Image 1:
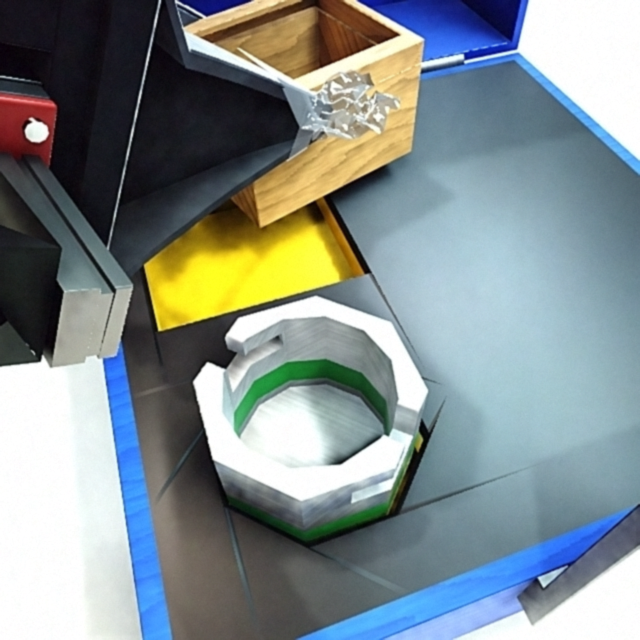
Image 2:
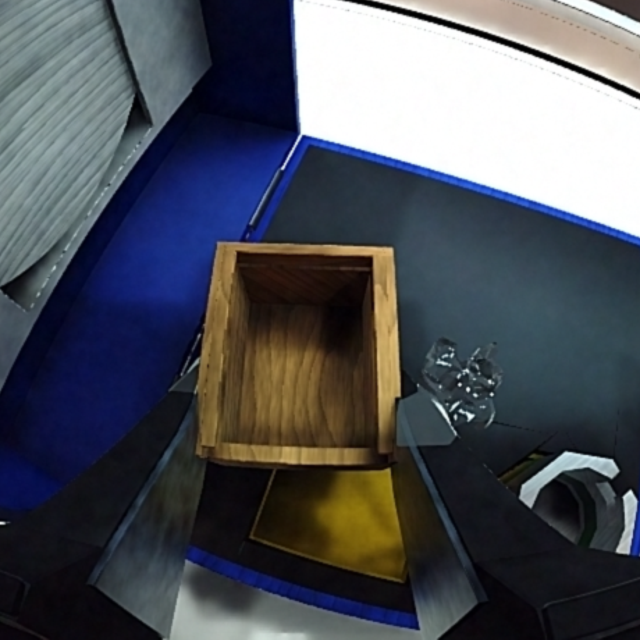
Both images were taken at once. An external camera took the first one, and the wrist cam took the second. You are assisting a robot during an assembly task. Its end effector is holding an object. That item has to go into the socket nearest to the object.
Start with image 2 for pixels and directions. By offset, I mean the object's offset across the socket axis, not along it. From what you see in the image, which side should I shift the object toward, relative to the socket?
The right

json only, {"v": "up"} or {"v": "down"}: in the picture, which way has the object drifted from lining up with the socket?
{"v": "up"}

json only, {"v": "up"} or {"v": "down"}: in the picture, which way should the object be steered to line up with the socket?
{"v": "down"}

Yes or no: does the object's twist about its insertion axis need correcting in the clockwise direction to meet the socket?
Yes
